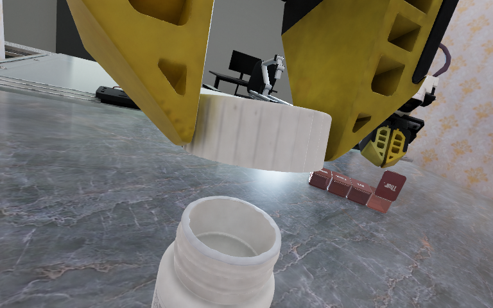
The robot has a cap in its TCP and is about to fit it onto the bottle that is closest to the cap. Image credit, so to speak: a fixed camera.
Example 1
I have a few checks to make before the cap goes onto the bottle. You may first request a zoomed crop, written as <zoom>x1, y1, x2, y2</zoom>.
<zoom>100, 48, 360, 308</zoom>
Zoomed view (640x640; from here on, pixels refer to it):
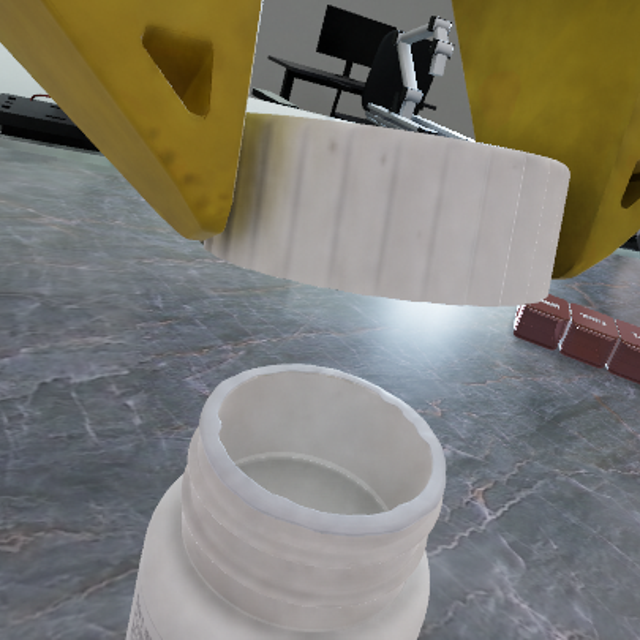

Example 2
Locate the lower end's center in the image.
x=373, y=261

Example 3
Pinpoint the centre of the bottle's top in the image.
x=328, y=430

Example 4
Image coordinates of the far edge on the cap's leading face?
x=383, y=243

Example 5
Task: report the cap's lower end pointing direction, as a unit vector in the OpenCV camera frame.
[-0.15, 0.98, 0.15]

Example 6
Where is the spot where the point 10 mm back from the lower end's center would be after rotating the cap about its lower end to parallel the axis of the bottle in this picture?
x=397, y=185

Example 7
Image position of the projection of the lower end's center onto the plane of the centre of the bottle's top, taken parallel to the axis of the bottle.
x=318, y=438

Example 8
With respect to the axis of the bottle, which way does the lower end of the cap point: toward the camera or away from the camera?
toward

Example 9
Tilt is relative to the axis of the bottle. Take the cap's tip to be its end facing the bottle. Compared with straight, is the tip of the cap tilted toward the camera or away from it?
The tip is tilted 10° toward the camera.

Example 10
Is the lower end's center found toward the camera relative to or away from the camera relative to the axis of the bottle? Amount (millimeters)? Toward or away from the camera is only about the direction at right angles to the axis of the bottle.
2.5 mm toward

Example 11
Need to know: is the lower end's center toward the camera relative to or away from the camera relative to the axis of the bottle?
toward

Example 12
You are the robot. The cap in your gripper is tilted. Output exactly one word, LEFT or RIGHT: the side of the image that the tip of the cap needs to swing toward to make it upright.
LEFT

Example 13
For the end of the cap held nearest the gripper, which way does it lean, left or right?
left
